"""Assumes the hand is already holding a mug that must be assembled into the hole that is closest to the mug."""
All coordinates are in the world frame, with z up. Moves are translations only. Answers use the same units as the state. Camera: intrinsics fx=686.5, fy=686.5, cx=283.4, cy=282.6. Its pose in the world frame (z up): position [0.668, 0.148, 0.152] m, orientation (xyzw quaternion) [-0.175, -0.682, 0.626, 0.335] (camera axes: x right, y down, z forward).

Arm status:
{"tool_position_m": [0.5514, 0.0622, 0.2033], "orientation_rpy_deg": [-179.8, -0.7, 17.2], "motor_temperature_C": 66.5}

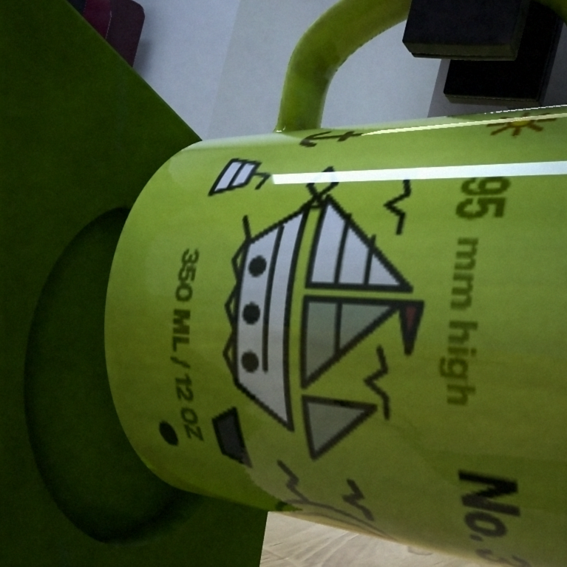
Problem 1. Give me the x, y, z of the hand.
[0.5514, 0.0622, 0.2033]

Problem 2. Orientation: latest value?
[-179.8, -0.7, 17.2]

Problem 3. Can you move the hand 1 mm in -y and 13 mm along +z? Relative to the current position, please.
[0.0000, -0.0010, 0.0130]
